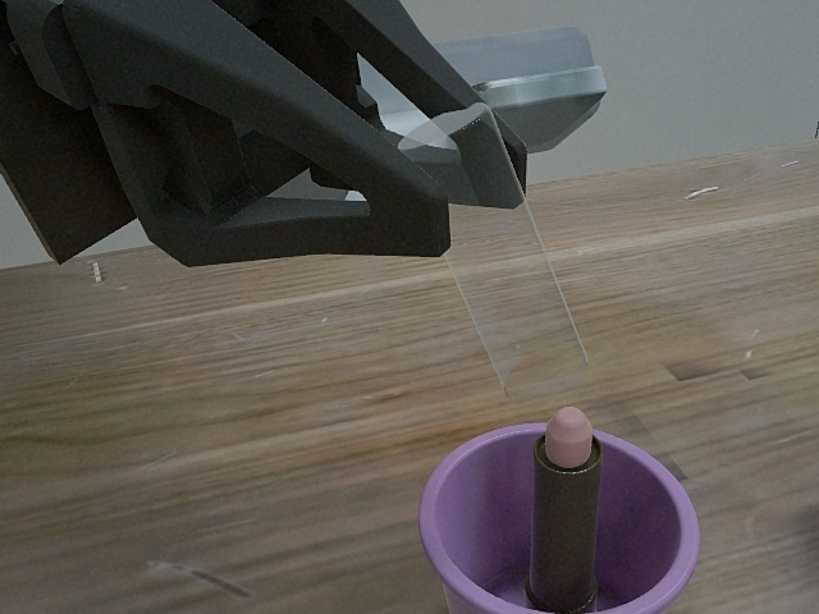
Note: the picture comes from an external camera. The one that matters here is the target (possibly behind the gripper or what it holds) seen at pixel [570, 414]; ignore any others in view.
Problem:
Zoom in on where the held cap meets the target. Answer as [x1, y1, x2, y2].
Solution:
[410, 240, 630, 460]
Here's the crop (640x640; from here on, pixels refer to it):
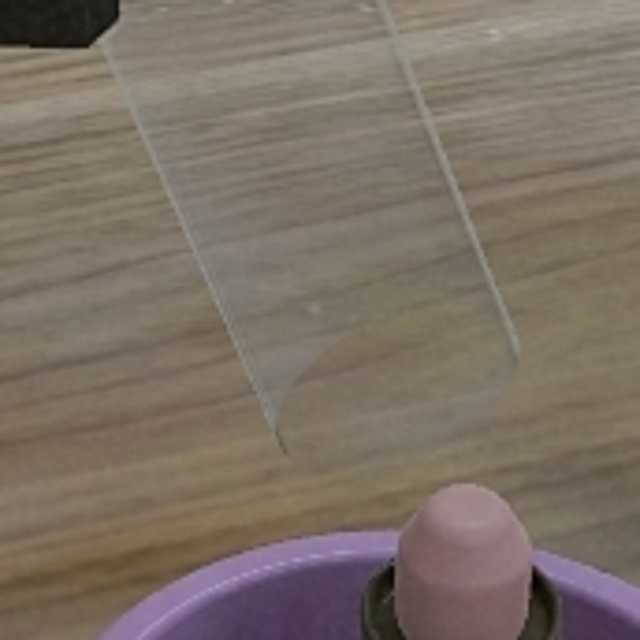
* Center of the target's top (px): (466, 505)
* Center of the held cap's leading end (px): (395, 386)
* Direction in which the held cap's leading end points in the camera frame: [0.41, 0.82, 0.41]
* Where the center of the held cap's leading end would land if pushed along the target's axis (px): (393, 456)

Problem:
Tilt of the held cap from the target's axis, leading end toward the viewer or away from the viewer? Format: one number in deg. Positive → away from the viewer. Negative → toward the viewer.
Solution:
0

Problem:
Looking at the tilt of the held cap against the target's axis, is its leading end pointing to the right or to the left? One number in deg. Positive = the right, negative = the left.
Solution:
+20

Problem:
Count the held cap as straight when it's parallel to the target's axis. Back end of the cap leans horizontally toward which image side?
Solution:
Left

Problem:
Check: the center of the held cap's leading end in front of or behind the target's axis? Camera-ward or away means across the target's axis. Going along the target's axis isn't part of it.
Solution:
Behind
